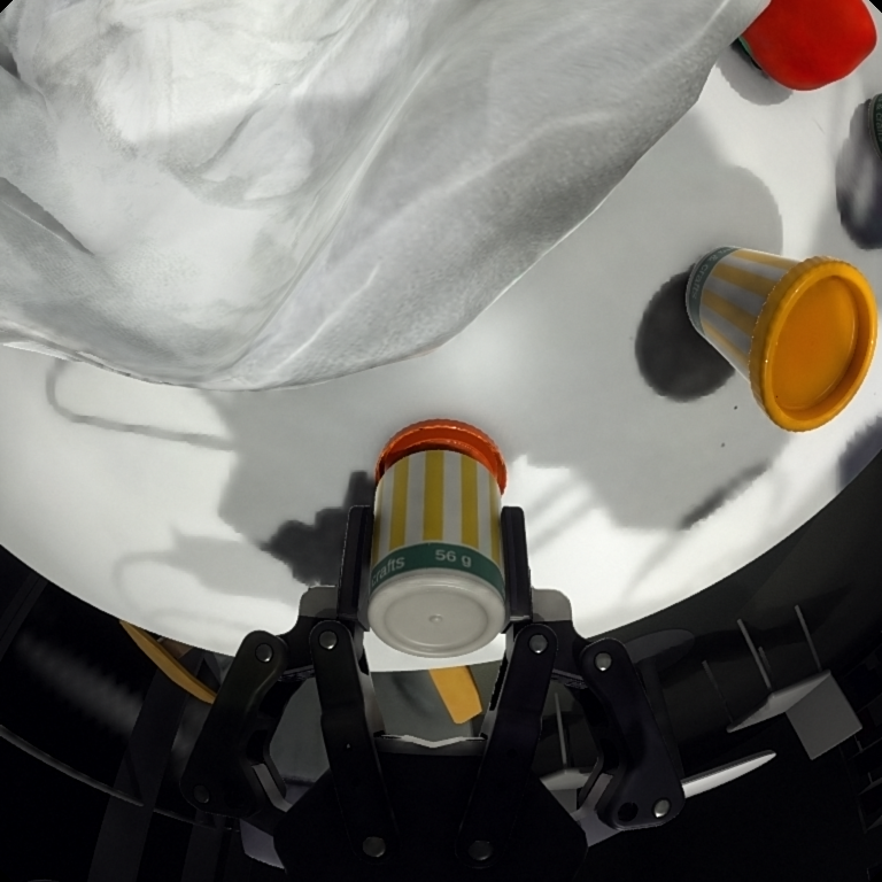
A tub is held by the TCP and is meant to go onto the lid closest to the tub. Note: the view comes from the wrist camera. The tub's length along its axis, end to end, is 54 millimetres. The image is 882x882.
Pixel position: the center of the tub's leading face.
(438, 504)
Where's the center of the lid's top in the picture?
(440, 484)
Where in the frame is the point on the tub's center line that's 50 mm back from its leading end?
(436, 613)
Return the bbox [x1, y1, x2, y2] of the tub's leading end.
[375, 449, 500, 549]
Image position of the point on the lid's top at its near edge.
(441, 438)
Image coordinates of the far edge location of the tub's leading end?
(437, 549)
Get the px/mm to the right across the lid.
2.6
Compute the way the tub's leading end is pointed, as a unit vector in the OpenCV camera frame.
[0.01, -0.48, 0.87]
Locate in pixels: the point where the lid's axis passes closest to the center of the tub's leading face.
(440, 504)
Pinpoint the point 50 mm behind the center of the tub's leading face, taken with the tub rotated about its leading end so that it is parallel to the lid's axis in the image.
(435, 620)
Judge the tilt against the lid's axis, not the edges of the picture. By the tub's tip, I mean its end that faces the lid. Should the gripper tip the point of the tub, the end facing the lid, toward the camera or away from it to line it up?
Toward the camera
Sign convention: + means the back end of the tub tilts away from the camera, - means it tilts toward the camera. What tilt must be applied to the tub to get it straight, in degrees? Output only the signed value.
+4
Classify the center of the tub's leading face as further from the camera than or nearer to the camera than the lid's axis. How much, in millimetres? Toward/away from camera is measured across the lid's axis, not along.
further, 0.1 mm
